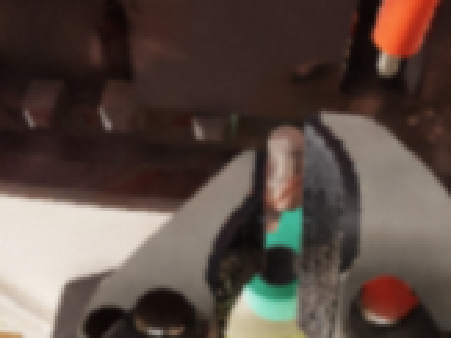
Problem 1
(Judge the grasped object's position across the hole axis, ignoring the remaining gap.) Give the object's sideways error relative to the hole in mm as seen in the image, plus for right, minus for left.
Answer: +2.0 mm

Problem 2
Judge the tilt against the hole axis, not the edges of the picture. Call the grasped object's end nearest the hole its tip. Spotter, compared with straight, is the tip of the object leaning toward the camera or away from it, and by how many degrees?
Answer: Toward the camera, 6°

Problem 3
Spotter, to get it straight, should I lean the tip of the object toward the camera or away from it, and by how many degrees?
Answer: Away from the camera, 6°

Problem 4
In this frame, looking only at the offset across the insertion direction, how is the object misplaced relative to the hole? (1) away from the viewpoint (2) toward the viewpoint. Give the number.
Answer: 1

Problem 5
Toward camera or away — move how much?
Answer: 1.6 mm toward the camera.

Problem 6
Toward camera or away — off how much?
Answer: 1.6 mm away from the camera.
